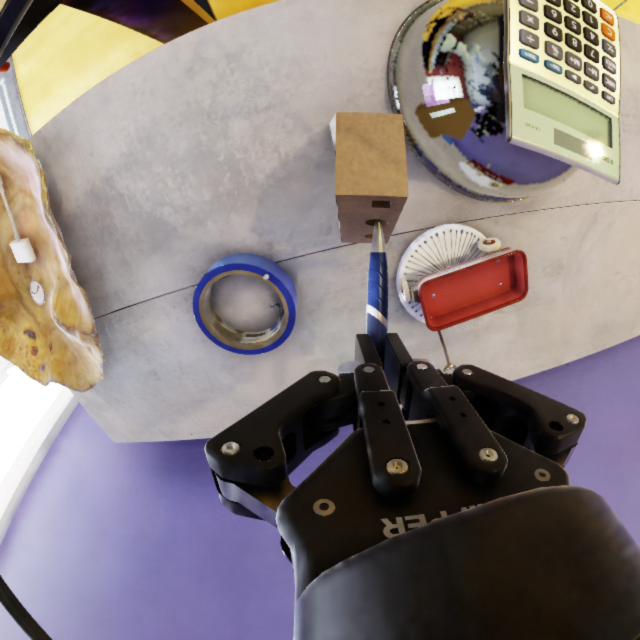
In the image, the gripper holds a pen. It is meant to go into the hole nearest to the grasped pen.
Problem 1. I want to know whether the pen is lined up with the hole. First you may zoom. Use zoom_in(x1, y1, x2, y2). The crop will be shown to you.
zoom_in(330, 200, 430, 300)
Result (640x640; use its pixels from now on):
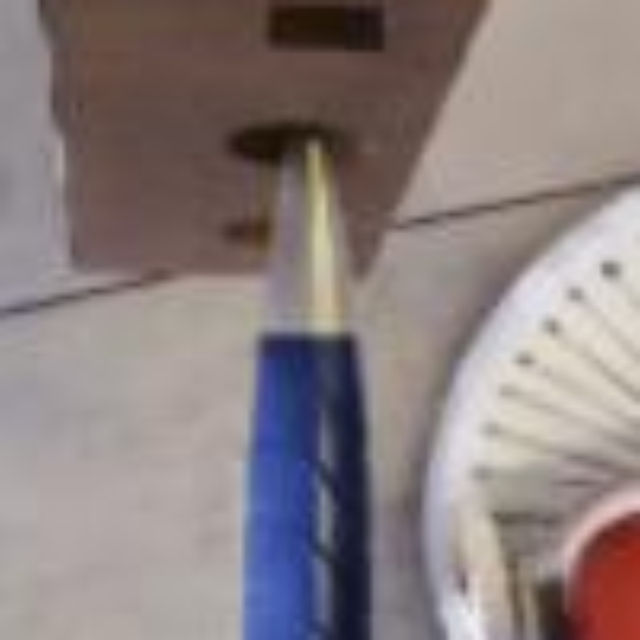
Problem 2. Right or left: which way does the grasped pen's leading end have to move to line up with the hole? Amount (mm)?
Left, 0.5 mm
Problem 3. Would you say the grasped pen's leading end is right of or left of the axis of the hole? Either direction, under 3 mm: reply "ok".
ok
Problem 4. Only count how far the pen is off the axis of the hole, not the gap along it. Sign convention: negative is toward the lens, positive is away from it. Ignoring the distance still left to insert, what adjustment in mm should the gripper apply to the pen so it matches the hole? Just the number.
5.3
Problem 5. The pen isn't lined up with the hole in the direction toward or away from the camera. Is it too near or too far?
Too near
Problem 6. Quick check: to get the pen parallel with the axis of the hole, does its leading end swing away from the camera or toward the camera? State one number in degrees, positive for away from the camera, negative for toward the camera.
12
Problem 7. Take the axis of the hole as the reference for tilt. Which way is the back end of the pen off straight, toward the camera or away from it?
Away from the camera, by 12°.
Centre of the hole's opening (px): (301, 146)
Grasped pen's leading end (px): (307, 142)
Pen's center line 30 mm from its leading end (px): (307, 514)
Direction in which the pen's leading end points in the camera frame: [-0.01, -0.98, -0.20]
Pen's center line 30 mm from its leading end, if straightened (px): (307, 511)
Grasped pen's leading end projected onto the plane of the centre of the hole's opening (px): (307, 126)
